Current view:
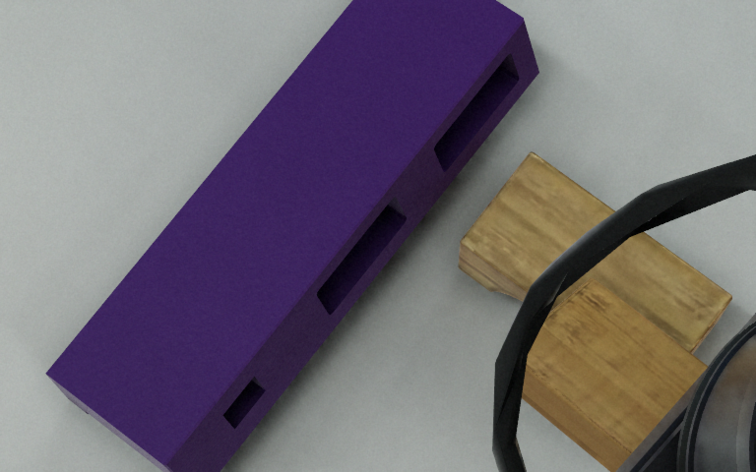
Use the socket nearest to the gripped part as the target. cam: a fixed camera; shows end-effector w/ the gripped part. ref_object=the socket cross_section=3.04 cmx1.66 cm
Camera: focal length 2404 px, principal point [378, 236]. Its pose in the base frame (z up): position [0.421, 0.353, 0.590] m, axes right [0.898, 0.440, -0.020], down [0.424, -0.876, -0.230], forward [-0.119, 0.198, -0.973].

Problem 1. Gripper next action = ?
Swing the gripped part's rear end 4° toward the top of the picture and 7° to the far side, pivoting on its leading end. Turn it 16° counterclockwise, as seen from its rear end. Move the gripped part 10.9 mm toward the bottom of the picture and 3.9 mm to the near side. Then slide it straight in.
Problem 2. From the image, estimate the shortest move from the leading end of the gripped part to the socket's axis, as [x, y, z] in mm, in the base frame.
[-2.8, -11.1, 1.9]
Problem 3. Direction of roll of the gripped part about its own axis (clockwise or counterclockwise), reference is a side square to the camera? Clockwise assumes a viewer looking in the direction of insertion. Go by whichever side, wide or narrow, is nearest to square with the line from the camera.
Clockwise
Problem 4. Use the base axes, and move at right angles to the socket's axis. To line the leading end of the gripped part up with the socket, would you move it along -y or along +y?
-y
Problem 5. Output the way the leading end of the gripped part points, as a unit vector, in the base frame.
[-0.91, 0.28, -0.30]
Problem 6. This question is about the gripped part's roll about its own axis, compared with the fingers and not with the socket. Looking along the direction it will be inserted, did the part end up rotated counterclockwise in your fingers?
No
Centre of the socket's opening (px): [362, 256]
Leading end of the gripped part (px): [548, 330]
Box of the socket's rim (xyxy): [315, 194, 407, 316]
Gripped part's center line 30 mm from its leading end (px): [643, 406]
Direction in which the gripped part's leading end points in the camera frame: [-0.69, -0.56, 0.46]
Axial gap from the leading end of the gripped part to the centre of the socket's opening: 47.1 mm
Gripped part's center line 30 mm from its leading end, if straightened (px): [651, 402]
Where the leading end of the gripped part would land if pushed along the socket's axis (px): [393, 222]
